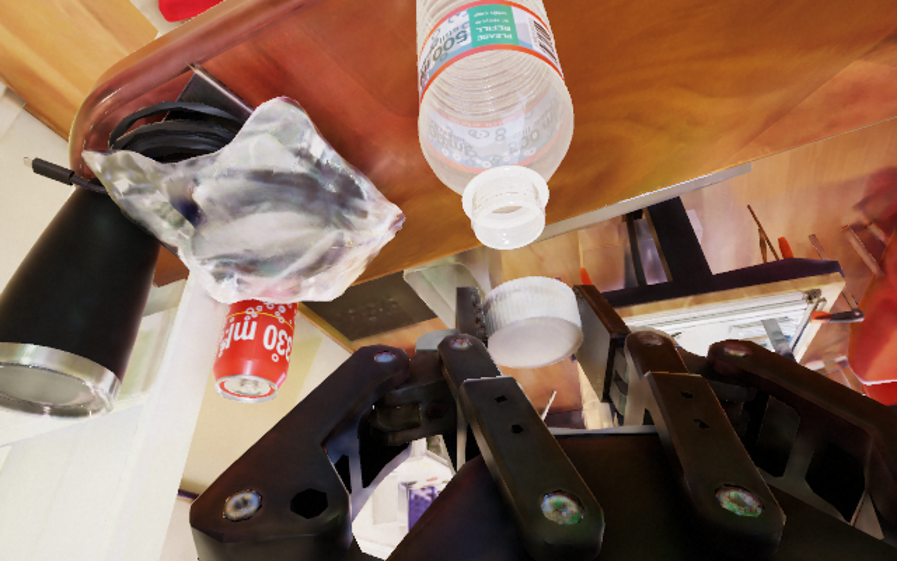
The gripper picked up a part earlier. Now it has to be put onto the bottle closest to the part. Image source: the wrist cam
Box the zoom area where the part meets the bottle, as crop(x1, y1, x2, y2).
crop(400, 140, 650, 390)
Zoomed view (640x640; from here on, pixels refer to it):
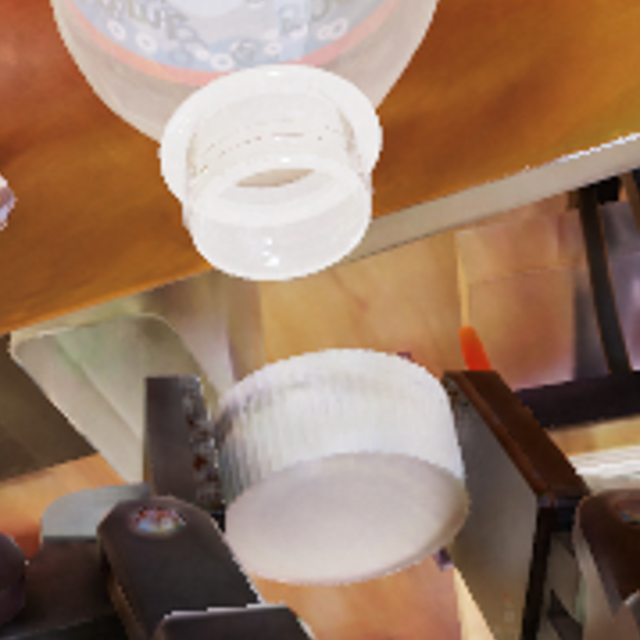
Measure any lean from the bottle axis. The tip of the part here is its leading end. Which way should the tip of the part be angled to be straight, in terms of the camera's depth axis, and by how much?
Toward the camera, 4°
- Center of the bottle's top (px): (280, 224)
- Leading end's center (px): (325, 424)
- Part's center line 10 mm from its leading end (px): (337, 492)
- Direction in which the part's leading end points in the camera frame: [-0.05, -0.77, 0.64]
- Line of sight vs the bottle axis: 49 degrees
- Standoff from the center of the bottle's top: 33.8 mm
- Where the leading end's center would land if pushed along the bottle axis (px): (294, 220)
